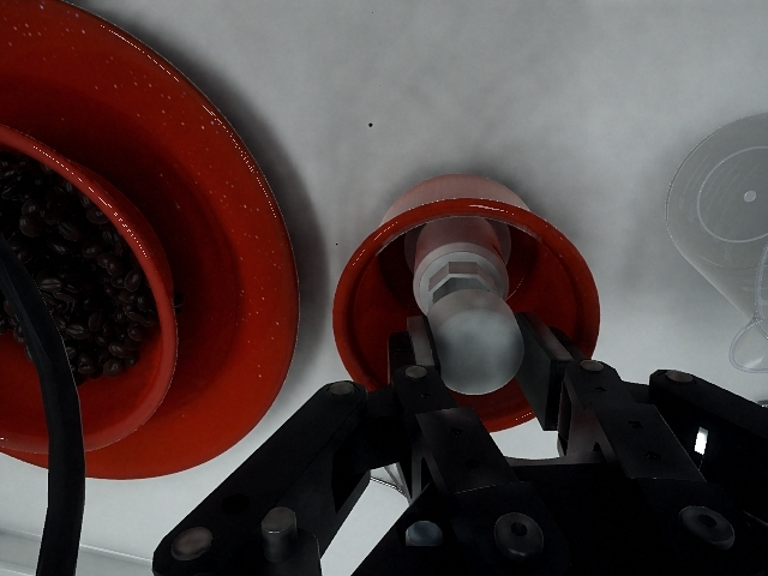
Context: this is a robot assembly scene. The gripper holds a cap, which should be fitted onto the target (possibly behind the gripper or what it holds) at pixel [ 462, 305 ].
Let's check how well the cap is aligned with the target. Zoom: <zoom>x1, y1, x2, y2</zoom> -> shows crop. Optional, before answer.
<zoom>380, 230, 530, 380</zoom>
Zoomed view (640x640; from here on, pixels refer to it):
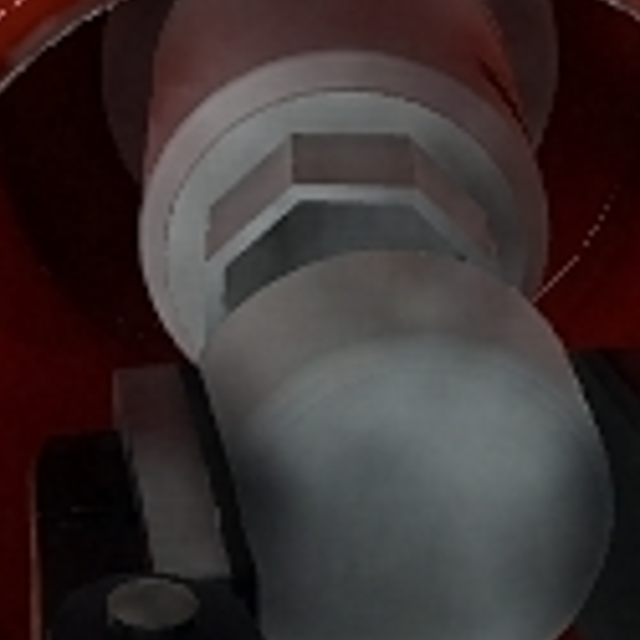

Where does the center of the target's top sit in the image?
(352, 321)

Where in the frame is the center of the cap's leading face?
(376, 441)

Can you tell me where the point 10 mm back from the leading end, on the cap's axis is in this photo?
(401, 500)

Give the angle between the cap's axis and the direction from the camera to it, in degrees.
28

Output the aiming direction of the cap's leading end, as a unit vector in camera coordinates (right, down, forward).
[-0.03, -0.35, 0.94]

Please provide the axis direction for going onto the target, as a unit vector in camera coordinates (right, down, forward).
[0.10, -0.40, 0.91]

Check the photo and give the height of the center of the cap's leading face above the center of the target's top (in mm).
17

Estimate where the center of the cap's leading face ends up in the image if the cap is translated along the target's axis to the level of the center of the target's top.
(366, 346)

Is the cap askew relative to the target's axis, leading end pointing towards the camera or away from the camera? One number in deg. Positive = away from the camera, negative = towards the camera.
2

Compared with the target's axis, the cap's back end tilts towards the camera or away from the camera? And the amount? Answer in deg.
2 deg towards

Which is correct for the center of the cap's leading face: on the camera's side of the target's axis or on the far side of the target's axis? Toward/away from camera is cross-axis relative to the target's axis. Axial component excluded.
far side

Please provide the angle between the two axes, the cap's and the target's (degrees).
8
